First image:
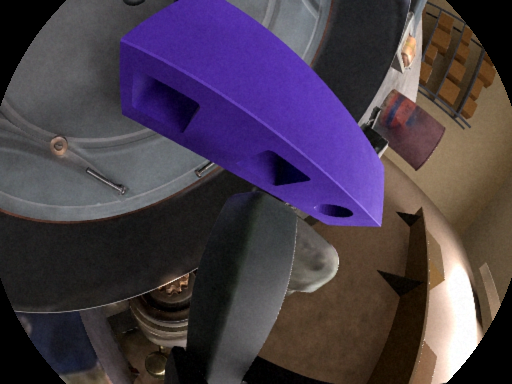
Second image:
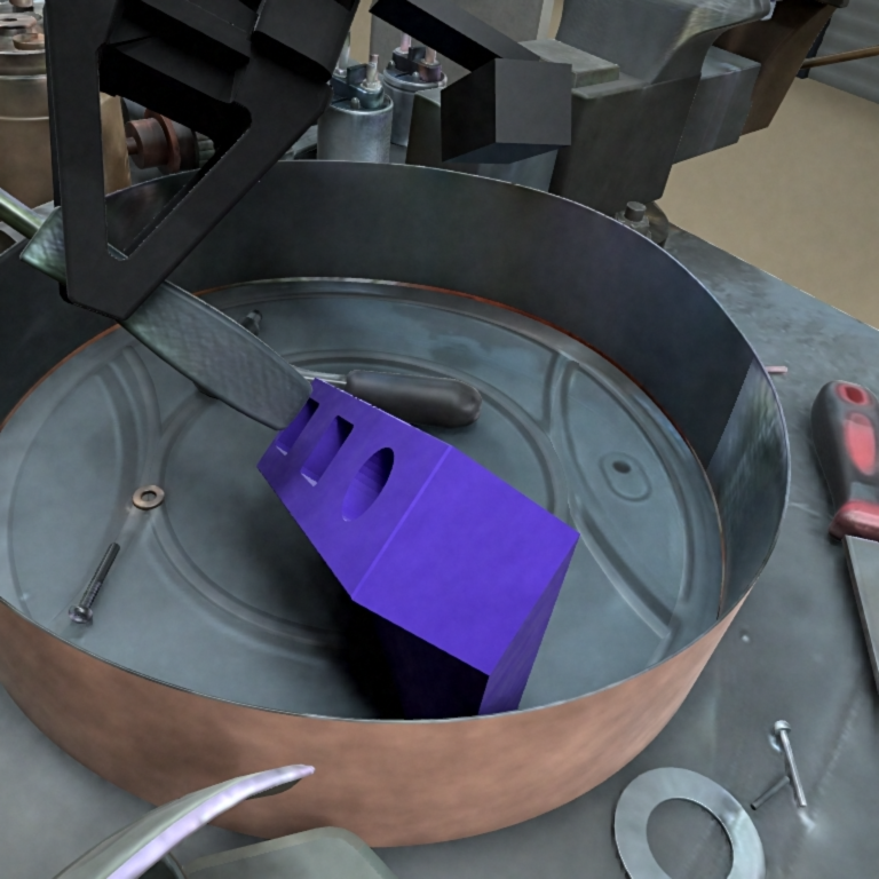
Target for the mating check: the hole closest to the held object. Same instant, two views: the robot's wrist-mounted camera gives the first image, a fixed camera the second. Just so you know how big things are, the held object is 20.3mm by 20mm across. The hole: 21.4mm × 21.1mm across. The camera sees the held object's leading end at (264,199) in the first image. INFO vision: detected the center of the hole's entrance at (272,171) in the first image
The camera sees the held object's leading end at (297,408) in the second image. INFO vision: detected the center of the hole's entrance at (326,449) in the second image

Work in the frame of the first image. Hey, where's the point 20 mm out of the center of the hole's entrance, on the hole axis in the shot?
(257,223)
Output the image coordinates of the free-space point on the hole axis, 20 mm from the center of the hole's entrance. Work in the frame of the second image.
(269,413)
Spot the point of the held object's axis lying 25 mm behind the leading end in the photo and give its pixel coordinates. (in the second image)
(226,359)
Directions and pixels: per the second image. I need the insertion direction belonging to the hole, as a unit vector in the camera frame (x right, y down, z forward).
[0.76, 0.52, 0.40]
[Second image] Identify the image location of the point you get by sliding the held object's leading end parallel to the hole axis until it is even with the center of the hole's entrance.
(333,431)
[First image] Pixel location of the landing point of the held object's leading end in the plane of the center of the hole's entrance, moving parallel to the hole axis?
(274,162)
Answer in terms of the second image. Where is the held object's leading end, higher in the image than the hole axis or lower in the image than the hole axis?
higher
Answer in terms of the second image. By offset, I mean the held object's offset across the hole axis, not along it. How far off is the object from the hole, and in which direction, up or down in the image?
5.7 mm up
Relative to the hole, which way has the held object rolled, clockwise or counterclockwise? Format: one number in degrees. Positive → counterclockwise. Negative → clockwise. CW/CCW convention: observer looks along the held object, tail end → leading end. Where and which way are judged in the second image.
-3
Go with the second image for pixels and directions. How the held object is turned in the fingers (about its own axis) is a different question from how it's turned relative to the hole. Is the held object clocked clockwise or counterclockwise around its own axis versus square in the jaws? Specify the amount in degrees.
clockwise, 3°
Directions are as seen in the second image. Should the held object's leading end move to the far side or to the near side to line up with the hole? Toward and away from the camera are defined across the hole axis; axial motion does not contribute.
near side
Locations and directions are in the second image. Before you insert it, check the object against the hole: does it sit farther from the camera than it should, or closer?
Farther
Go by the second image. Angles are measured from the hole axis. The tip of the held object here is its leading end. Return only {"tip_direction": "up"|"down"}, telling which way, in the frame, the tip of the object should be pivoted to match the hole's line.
{"tip_direction": "up"}
